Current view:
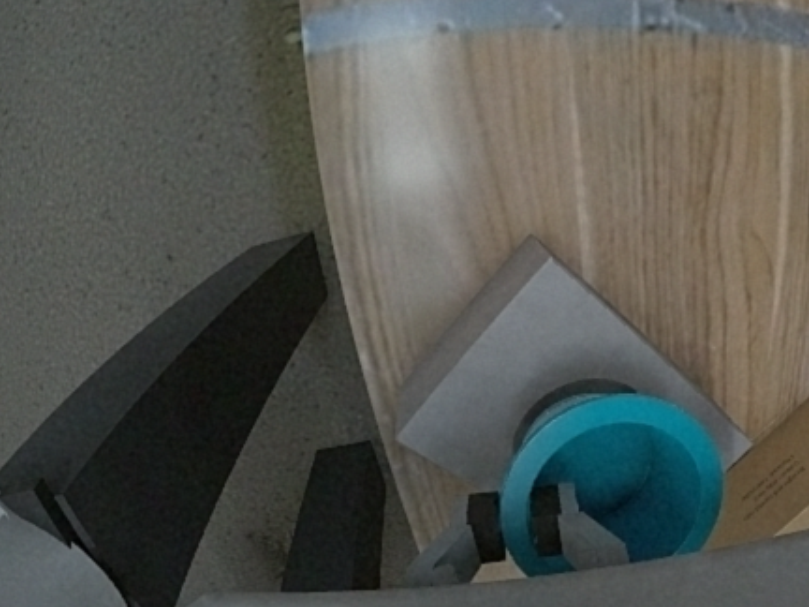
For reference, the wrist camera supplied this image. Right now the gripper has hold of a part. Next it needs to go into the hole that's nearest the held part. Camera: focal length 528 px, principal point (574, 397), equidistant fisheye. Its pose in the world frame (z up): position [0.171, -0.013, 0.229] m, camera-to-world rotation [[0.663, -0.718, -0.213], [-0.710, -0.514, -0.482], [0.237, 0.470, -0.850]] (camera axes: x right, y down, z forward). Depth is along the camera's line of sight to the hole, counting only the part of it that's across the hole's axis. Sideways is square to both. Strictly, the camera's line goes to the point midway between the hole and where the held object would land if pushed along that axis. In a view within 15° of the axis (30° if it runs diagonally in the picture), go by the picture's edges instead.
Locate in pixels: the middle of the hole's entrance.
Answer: (586, 446)
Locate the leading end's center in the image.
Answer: (588, 460)
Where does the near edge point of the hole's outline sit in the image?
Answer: (559, 386)
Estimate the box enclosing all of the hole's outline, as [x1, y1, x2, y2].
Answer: [512, 378, 657, 504]
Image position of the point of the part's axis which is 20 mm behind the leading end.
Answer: (600, 480)
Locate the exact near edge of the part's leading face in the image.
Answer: (559, 400)
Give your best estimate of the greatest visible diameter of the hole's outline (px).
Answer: 150 px
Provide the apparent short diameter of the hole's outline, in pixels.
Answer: 119 px
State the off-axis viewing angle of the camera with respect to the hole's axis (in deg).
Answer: 37°
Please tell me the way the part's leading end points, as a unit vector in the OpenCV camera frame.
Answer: [-0.20, -0.26, 0.94]
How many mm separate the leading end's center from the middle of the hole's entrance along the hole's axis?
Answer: 19.5 mm
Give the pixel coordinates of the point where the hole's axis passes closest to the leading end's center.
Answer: (599, 472)
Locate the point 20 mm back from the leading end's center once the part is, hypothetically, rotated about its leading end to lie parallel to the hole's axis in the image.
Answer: (602, 491)
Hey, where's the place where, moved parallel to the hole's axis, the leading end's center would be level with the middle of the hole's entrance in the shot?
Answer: (576, 433)
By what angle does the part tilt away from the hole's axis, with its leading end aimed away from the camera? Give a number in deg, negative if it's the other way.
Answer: 13
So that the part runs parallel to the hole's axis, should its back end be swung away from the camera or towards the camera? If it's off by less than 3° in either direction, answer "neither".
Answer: away
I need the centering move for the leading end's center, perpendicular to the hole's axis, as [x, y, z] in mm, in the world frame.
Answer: [-2.0, -8.2, 0.0]
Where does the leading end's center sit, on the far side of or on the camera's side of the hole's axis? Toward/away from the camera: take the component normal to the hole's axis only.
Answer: camera's side
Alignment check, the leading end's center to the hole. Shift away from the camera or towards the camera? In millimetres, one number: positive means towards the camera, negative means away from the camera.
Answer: -8.2
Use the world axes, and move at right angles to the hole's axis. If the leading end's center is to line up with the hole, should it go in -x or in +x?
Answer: -x
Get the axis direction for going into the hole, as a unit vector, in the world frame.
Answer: [0.00, 0.00, -1.00]
